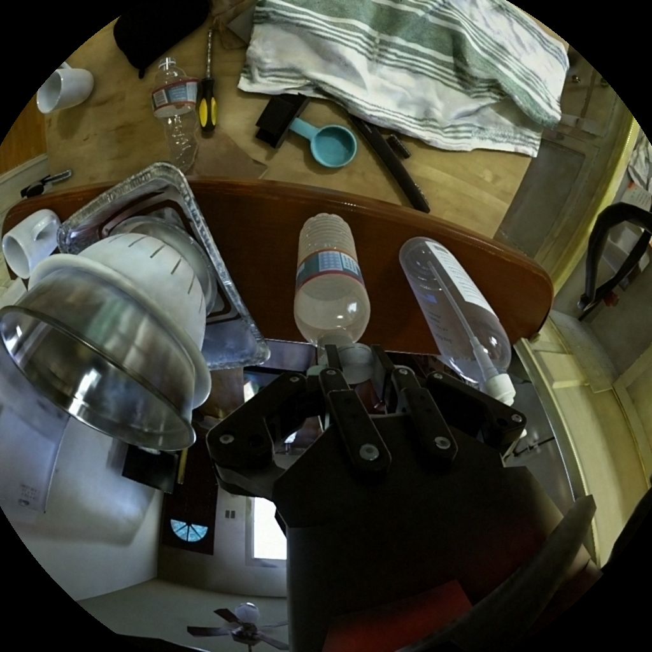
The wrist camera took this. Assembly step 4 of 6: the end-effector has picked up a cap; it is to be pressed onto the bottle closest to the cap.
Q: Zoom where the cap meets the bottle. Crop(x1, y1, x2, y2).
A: crop(300, 300, 410, 410)
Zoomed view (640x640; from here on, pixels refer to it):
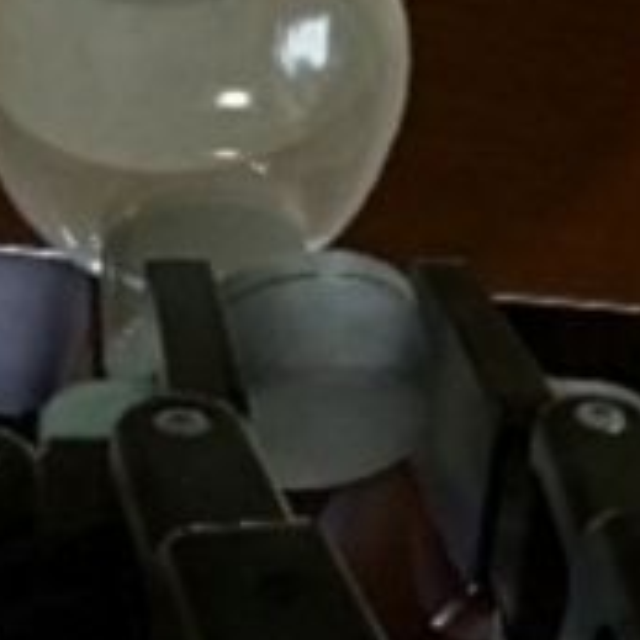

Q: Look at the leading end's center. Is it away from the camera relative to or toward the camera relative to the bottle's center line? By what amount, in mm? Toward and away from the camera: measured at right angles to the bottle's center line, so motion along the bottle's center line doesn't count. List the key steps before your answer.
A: Leading end at (303, 321), bottle at (212, 356)
Gap along the axis ≈ 1.8 mm
Pushed straight on, it lands at (301, 309)
Its miss has a component of 37.4 px toward the camera
Scale that way ≈ 5.01 px/mm
Offset = 37.4 / 5.01 = 7.5 mm
Final answer: Toward, 7.5 mm
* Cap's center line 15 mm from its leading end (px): (319, 429)
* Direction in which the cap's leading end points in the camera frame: [-0.06, -0.71, 0.70]
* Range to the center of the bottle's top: 17.9 cm
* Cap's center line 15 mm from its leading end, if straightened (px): (317, 430)
